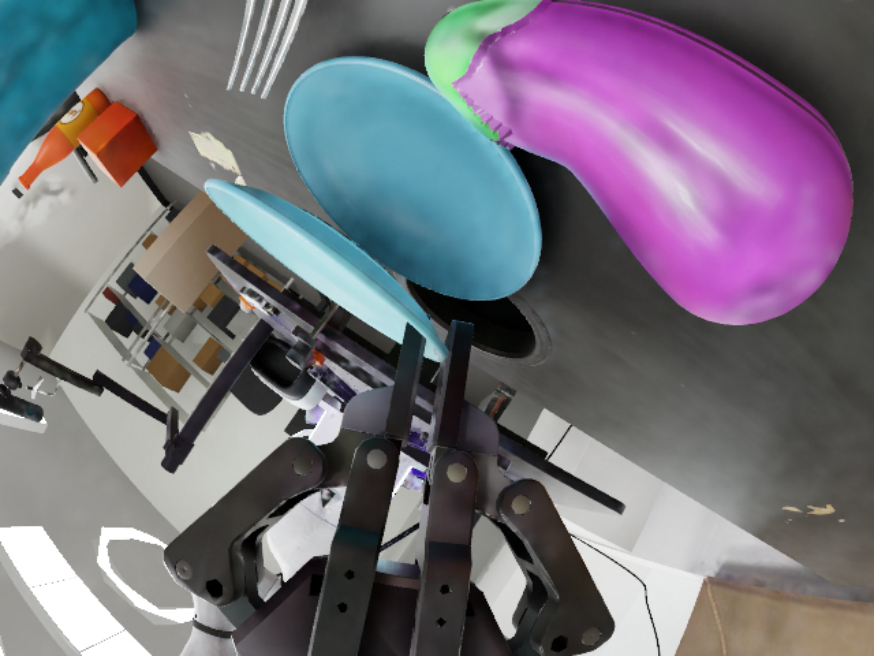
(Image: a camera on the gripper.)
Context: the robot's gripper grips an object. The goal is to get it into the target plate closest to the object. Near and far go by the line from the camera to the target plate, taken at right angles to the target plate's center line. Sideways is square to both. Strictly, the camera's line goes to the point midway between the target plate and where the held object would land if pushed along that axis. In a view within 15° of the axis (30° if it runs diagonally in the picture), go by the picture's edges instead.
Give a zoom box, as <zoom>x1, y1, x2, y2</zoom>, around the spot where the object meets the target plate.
<zoom>250, 0, 650, 400</zoom>
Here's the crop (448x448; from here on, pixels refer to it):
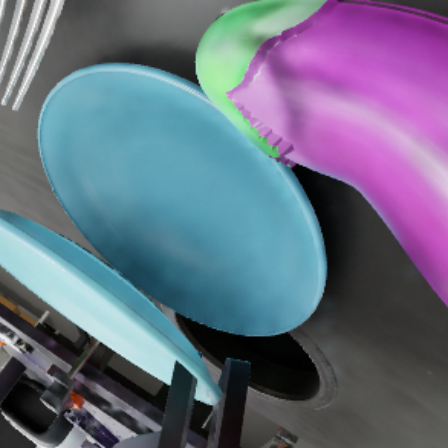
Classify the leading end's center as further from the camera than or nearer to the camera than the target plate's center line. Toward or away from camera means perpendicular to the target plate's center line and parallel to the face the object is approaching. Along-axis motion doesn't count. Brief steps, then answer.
Leading end at (101, 282), target plate at (160, 221)
Gap along the axis ≈ 20.1 mm
Pushed straight in, it lands at (140, 237)
Its miss has a component of 24.9 px further from the camera
Scale that way ≈ 1.6 px/mm
Offset = 24.9 / 1.6 = 15.6 mm
So: Further
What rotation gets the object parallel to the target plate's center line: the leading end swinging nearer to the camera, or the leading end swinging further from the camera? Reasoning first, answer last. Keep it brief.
If it were straight, the object would be seen about 70° from end-on
It's seen about 80° from end-on
Its rear end leans 80 - 70 = 10° further from the camera, so its leading end points nearer to the camera
So: Further
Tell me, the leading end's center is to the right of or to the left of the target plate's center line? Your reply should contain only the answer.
Left
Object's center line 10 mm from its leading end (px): (81, 308)
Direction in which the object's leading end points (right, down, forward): [0.54, -0.82, 0.16]
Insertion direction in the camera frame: [0.53, -0.78, 0.33]
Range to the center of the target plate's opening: 12.7 cm
